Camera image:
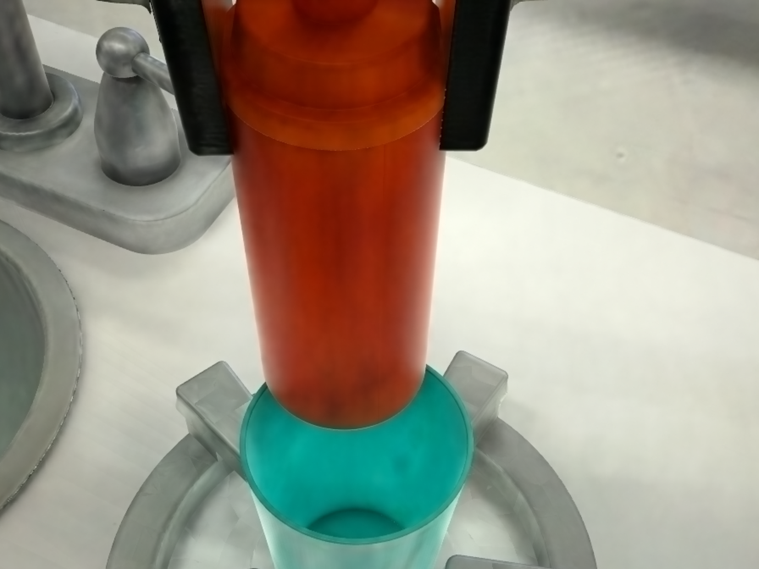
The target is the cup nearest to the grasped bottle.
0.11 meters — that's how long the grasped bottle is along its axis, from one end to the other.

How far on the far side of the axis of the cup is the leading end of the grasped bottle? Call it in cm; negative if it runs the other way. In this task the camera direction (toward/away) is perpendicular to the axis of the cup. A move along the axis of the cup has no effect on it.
1.67
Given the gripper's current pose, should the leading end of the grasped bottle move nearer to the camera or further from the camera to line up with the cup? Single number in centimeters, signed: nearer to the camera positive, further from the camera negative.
1.67
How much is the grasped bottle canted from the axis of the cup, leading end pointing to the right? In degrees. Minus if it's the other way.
-0.6
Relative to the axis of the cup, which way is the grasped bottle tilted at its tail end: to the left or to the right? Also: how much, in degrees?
right, 0.6°
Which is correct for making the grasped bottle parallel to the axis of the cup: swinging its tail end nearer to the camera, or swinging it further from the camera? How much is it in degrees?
further, 0.4°
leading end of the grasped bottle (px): (344, 364)
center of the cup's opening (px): (357, 436)
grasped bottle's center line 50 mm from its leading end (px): (347, 197)
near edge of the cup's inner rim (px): (356, 538)
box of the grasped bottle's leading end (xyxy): [263, 303, 424, 433]
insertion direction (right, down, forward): [-0.05, 0.63, 0.78]
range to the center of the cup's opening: 19.9 cm
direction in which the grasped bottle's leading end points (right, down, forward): [-0.06, 0.62, 0.78]
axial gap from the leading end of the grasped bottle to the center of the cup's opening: 0.22 cm
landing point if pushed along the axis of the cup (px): (344, 370)
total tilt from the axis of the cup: 0.7°
